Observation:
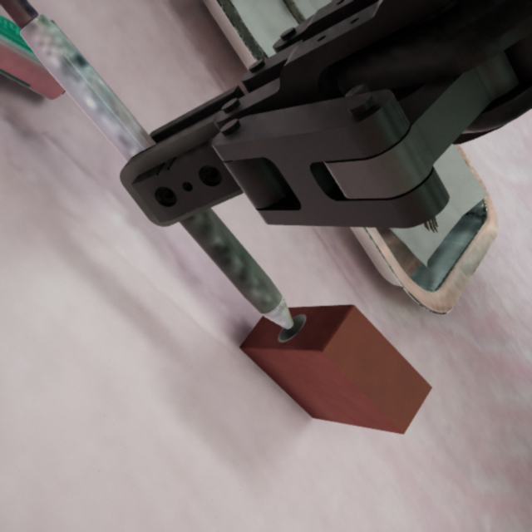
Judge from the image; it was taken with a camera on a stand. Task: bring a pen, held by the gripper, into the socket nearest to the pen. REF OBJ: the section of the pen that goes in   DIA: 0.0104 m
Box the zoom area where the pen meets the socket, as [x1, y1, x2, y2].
[200, 250, 350, 400]
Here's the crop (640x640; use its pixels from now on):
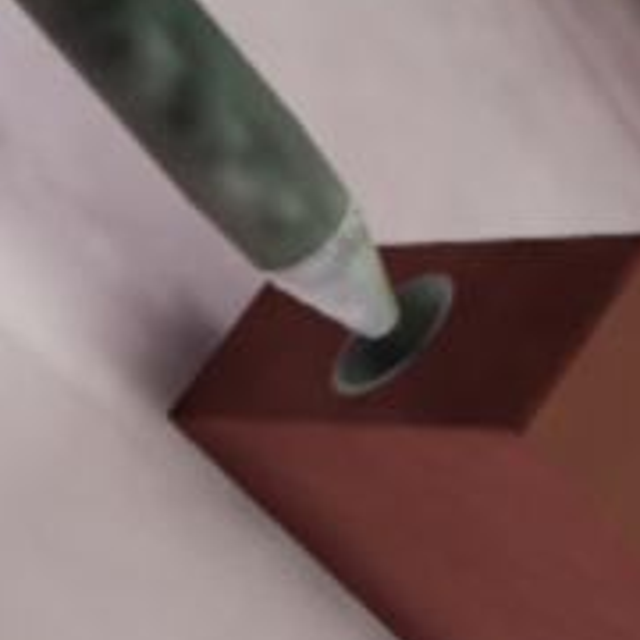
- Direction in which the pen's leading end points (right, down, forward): [0.60, 0.72, 0.35]
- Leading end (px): (385, 326)
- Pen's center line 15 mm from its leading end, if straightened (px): (256, 197)
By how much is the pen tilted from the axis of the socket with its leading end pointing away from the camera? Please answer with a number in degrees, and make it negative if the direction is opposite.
2
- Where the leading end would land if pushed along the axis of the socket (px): (414, 355)
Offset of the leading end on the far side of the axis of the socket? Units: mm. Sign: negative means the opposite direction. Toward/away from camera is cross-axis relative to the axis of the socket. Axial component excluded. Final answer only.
-6.1
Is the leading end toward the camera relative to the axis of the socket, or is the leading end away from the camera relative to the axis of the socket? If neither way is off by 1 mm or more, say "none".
Toward
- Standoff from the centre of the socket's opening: 3.4 mm
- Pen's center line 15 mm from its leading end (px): (268, 190)
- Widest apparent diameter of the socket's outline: 140 px
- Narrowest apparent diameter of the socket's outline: 56 px
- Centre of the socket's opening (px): (391, 333)
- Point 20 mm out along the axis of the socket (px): (224, 165)
